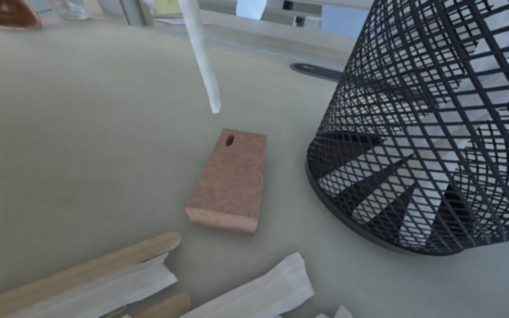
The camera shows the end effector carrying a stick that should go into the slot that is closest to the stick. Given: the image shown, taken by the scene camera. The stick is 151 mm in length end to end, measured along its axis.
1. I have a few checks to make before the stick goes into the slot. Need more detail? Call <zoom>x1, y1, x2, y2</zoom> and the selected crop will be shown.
<zoom>110, 0, 300, 190</zoom>
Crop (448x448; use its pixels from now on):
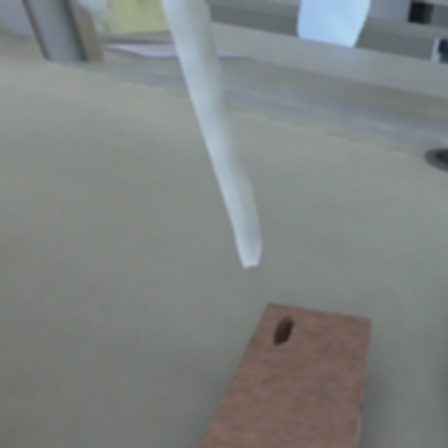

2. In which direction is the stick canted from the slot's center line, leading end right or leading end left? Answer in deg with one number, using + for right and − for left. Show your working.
Leading end at (256, 256)
30 mm back along its center line: (194, 41)
If it were straight, that would be at (237, 40)
The difference has a component of 44.2 px left
At about 8.22 px/mm, that's 44.2 / 8.22 = 5.4 mm
Its rear end leans asin(5.4 / 30) = 10° that way, so its leading end points right
Answer: +10

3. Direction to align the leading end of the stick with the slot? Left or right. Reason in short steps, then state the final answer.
Leading end at (256, 256), slot at (283, 330)
Gap along the axis ≈ 18.2 mm
Pushed straight in, it lands at (262, 330)
Its miss has a component of 21.5 px left
Scale that way ≈ 4.45 px/mm
Offset = 21.5 / 4.45 = 4.8 mm
Answer: Right

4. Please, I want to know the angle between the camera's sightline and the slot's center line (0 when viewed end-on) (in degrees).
50

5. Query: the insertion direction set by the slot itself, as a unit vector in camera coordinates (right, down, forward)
[-0.10, 0.68, 0.72]

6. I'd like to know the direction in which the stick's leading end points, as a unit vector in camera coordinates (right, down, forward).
[0.08, 0.66, 0.75]
